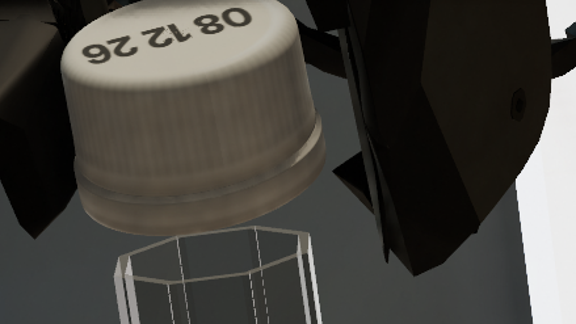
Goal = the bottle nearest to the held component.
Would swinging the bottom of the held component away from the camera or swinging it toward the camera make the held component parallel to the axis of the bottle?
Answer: toward
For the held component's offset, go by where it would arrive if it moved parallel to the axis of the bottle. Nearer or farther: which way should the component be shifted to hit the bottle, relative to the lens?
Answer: Nearer
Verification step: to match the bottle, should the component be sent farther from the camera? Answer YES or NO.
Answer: NO
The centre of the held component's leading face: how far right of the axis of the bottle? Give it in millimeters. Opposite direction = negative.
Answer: 0
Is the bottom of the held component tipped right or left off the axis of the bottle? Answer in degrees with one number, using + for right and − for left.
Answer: 2
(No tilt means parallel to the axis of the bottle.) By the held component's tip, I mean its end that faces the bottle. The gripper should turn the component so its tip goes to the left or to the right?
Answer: So the tip goes to the left.
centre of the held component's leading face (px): (204, 182)
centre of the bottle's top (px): (212, 254)
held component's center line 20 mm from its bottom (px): (177, 40)
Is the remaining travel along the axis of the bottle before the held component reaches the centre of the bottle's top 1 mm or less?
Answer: no
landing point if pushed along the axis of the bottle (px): (214, 250)
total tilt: 11°
